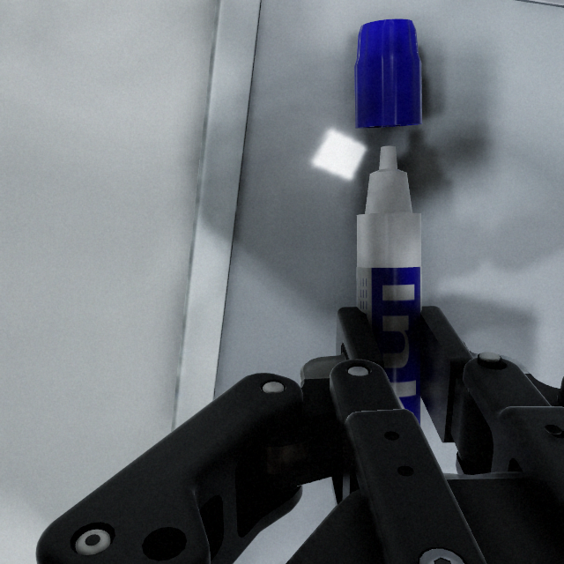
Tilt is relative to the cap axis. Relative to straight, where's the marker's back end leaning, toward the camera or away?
It's leaning toward the camera.
